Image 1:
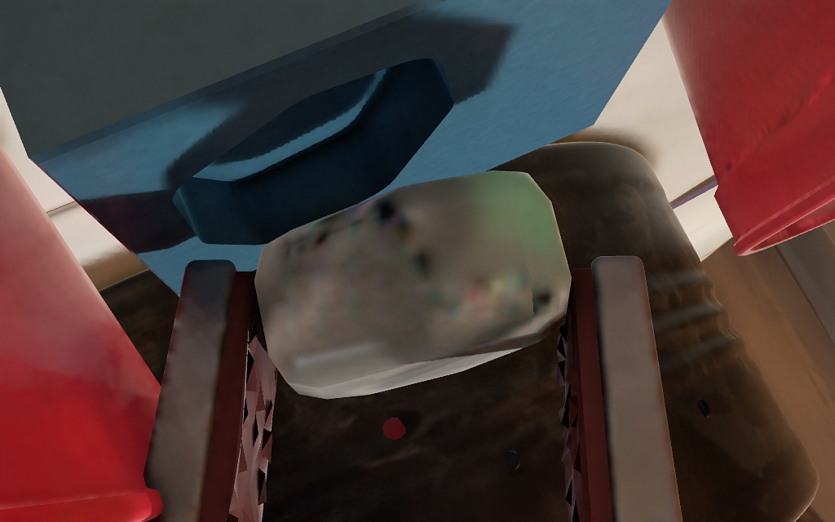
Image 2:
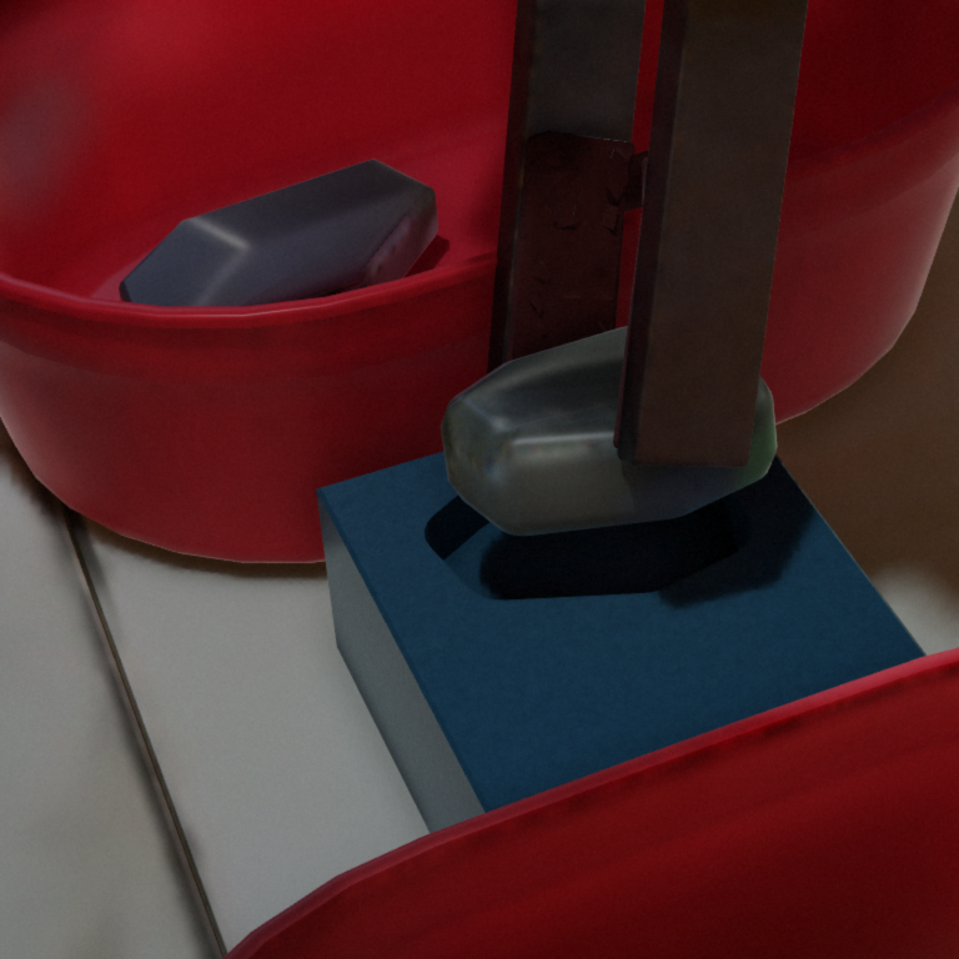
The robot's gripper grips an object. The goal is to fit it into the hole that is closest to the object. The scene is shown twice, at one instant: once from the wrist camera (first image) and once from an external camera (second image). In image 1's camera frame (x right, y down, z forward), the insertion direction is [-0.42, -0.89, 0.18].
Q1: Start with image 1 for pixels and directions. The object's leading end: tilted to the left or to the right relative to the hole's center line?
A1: right
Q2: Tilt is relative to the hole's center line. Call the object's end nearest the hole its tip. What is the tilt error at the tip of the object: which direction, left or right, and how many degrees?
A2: Right, 11.5°
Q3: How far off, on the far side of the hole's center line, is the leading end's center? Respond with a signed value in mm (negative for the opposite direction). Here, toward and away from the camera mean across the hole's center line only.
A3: -2.0
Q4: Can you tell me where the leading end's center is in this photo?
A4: (397, 228)
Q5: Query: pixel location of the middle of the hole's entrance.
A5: (322, 169)
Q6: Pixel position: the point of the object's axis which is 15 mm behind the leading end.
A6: (426, 352)
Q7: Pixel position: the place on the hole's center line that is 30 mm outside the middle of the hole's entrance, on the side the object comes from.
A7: (425, 395)
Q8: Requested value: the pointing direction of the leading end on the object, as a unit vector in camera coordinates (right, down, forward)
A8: [-0.23, -0.96, 0.19]
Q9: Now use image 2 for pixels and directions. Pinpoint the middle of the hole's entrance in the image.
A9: (587, 524)
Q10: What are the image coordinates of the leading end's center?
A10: (614, 483)
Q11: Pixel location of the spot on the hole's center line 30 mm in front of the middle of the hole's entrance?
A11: (580, 366)
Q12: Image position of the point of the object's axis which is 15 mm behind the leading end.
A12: (602, 393)
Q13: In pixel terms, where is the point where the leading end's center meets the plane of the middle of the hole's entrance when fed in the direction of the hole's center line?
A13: (616, 539)
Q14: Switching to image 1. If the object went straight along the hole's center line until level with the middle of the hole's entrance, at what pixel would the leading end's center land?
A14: (359, 146)
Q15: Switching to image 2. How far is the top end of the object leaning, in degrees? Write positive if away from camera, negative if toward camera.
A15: +10.4°
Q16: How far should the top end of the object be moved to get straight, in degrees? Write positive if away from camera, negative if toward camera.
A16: -10.4°
